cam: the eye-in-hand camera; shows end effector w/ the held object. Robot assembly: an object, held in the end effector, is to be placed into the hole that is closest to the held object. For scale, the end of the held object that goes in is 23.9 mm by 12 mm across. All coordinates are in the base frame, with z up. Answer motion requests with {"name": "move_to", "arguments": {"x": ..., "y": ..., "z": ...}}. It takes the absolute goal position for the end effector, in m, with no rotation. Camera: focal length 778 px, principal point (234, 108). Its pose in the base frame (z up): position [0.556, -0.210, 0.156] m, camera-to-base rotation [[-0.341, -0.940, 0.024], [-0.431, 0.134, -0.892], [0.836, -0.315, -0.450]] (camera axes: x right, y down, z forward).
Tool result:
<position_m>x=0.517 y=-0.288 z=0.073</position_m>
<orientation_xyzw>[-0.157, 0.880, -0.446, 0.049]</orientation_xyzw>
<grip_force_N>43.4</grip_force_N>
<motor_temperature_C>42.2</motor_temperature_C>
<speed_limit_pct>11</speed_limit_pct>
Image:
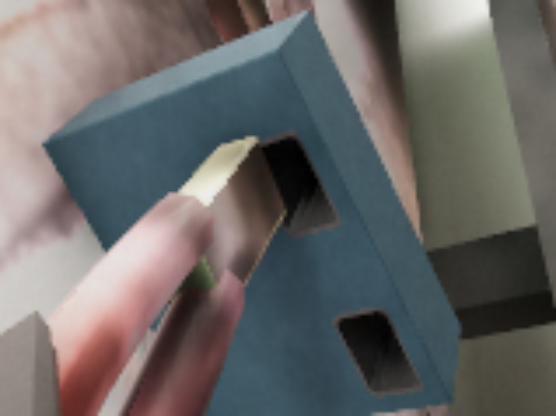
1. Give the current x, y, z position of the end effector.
x=0.517 y=-0.288 z=0.073

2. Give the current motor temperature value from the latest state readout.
42.2 C

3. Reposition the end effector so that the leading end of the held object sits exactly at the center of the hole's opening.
{"name": "move_to", "arguments": {"x": 0.510, "y": -0.300, "z": 0.077}}
